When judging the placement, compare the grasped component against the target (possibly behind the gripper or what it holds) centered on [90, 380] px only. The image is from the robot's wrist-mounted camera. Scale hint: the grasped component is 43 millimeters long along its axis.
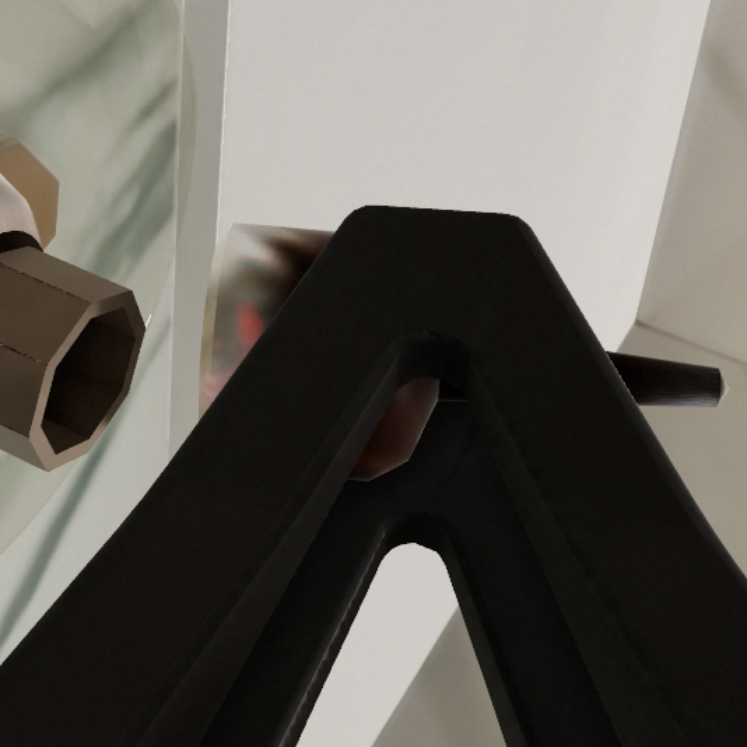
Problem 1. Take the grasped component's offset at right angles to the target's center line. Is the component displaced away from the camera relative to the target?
Yes

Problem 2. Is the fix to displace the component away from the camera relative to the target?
No

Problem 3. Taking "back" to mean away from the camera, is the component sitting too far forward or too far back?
too far back

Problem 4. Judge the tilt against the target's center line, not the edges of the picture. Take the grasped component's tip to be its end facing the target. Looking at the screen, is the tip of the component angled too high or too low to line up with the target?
Too low

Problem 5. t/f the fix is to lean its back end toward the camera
true

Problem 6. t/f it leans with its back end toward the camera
false

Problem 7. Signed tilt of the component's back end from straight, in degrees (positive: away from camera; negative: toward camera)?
+14.9°

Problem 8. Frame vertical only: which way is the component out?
Toward the top
